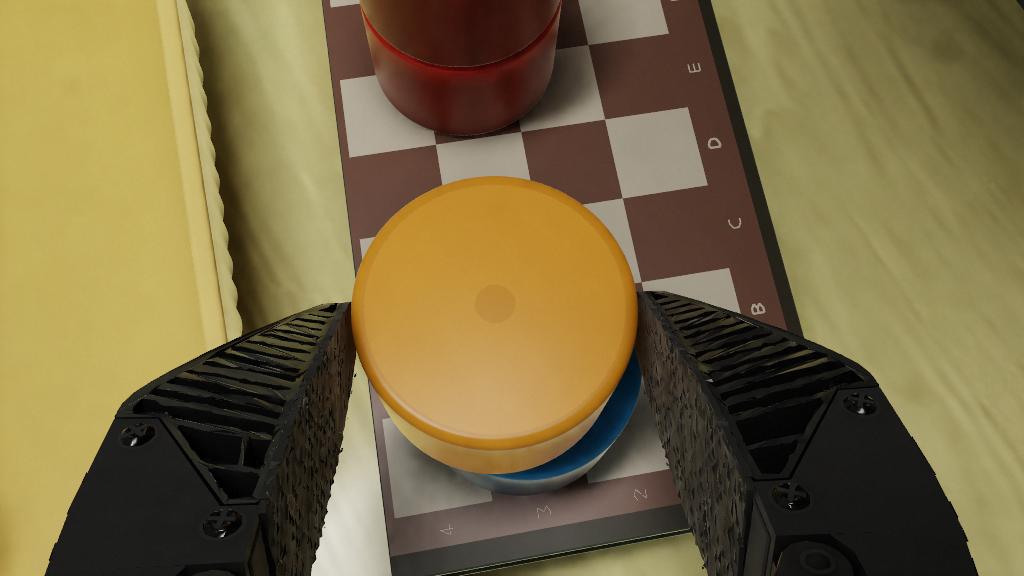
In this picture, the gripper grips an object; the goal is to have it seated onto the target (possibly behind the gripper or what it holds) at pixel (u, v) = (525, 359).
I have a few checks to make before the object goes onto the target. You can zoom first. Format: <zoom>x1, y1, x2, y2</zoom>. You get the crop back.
<zoom>280, 56, 800, 576</zoom>
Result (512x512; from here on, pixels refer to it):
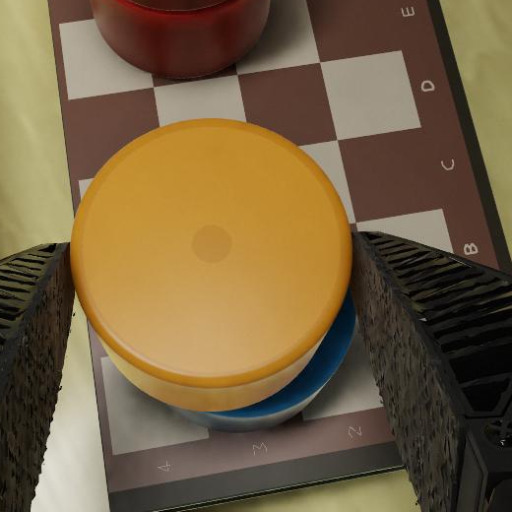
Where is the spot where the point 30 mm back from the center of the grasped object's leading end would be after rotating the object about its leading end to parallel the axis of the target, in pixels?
(212, 254)
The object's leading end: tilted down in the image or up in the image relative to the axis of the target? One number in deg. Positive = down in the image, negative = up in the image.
0
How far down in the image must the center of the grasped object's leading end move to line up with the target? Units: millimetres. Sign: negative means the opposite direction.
0
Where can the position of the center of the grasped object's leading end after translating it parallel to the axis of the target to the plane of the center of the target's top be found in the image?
(211, 297)
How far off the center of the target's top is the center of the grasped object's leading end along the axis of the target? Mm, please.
Hard to tell from nearly end-on: probably 0 to 22 mm. A look from the side would settle it.
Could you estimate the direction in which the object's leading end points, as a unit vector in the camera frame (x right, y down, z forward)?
[-0.02, 0.32, 0.95]
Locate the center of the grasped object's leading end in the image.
(211, 293)
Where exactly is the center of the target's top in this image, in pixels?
(241, 298)
